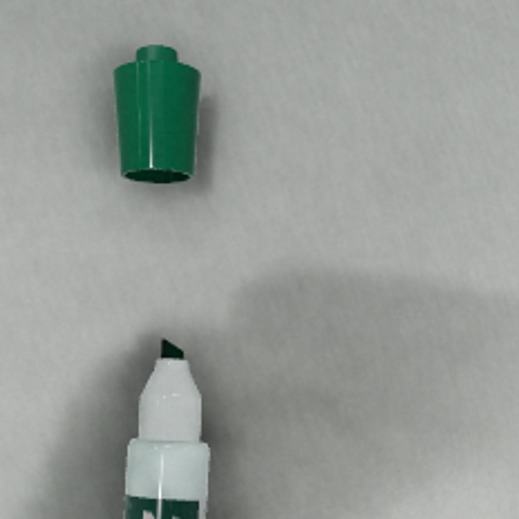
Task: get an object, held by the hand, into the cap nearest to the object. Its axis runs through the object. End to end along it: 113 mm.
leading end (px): x=168, y=338
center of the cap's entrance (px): x=157, y=176
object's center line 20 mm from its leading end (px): x=164, y=432
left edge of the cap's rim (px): x=124, y=175
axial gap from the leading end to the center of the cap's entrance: 34 mm
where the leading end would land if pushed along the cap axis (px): x=171, y=180
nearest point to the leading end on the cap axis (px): x=155, y=337

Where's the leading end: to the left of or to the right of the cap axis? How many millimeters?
3 mm right

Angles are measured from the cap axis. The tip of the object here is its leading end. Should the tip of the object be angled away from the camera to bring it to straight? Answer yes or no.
no

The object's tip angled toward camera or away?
away

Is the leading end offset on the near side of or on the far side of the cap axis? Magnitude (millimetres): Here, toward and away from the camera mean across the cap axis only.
Hard to tell from this view: probably between 4 mm to the near side and 6 mm to the far side. I'd look again from closer, or from another side.
